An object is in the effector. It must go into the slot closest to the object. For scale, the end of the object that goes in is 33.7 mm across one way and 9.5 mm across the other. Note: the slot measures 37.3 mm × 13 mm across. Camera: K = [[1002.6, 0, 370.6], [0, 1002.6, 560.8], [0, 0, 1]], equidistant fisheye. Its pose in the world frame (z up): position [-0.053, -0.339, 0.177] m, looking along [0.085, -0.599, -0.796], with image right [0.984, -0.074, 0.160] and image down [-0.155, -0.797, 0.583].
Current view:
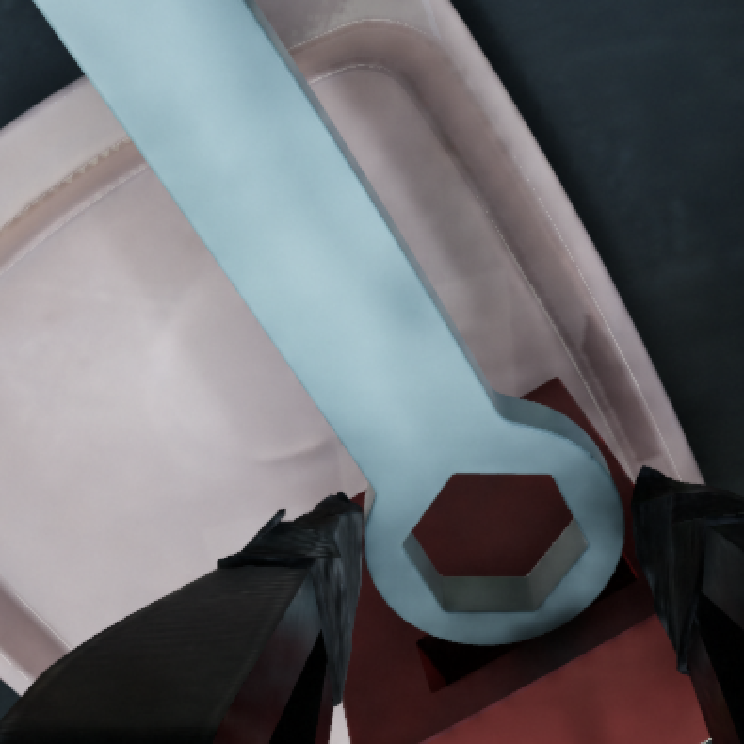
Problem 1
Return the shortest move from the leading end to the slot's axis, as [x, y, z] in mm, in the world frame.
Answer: [-3.0, -1.5, -3.8]
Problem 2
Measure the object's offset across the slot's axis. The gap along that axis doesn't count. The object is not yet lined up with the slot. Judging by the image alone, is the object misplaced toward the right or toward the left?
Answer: Toward the right
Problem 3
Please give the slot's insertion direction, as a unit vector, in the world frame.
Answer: [0.45, -0.89, 0.00]
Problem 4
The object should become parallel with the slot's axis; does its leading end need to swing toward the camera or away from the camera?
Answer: away
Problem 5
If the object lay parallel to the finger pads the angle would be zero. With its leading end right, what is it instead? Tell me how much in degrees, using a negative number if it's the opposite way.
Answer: 26
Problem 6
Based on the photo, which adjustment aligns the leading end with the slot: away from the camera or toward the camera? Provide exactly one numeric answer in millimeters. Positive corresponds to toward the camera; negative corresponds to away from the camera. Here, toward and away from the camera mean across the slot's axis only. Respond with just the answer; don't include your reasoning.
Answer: -4
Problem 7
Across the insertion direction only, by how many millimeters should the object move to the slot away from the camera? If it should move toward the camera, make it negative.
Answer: +4 mm
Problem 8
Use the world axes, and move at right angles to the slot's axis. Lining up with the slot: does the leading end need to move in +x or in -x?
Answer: -x
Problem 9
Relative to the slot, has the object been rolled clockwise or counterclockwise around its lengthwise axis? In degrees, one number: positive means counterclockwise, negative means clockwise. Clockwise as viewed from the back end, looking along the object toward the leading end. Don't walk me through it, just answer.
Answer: -6
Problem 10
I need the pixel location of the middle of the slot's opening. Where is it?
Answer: (523, 611)
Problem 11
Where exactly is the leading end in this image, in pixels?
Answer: (546, 613)
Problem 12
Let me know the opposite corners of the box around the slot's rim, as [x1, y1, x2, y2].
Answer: [415, 530, 639, 694]
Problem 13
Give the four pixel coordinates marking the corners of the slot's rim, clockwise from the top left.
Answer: (415, 641), (610, 530), (639, 578), (431, 694)
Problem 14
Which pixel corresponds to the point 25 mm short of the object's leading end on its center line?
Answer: (473, 494)
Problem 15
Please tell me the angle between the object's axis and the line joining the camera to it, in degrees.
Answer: 53 deg
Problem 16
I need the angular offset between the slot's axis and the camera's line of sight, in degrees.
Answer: 48 deg
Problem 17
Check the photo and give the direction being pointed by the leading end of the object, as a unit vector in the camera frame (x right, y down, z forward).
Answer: [0.51, 0.71, 0.49]
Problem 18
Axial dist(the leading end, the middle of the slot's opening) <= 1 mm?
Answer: yes
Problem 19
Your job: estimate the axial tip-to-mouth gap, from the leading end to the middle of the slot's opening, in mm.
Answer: 1 mm
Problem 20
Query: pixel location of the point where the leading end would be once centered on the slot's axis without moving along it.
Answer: (521, 609)
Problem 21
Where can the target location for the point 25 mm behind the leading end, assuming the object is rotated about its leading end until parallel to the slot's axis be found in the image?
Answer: (475, 505)
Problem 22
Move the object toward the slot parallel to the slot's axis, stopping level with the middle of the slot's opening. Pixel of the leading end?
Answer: (548, 616)
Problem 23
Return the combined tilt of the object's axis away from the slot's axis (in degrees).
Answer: 6 deg
